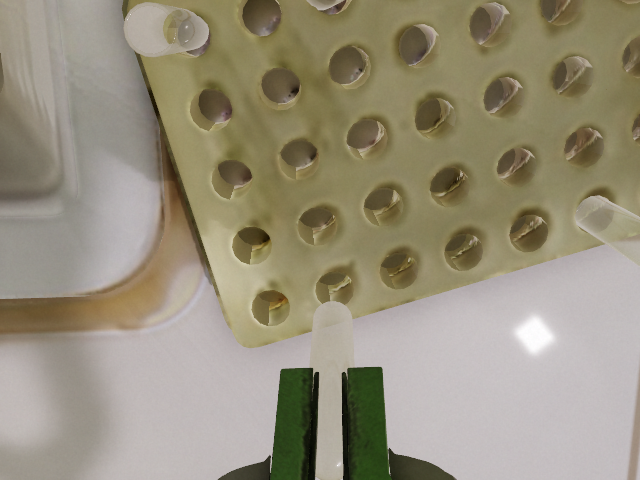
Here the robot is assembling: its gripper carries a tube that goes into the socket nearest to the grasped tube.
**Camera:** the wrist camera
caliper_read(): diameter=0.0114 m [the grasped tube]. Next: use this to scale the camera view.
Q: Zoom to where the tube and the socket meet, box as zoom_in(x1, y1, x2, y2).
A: zoom_in(240, 250, 380, 390)
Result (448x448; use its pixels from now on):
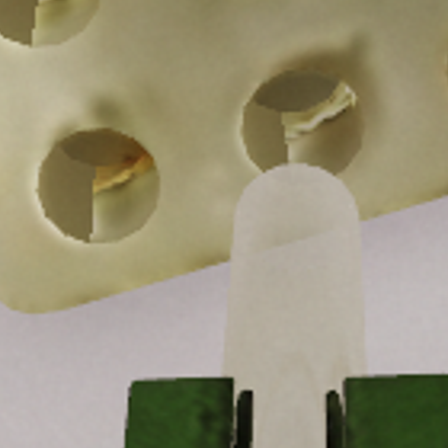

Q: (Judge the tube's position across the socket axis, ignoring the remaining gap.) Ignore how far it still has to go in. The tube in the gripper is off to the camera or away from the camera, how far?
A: Away from the camera, 1.2 mm.

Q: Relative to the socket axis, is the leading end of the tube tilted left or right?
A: right

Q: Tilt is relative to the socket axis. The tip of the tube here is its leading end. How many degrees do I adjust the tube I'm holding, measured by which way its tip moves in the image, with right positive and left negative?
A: -4°
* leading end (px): (296, 219)
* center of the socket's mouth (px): (302, 127)
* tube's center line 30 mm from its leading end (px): (294, 374)
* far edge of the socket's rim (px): (312, 185)
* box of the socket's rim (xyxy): [240, 68, 364, 185]
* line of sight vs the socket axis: 21°
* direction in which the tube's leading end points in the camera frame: [0.02, -0.30, 0.95]
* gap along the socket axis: 19.6 mm
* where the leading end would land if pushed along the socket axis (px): (283, 142)
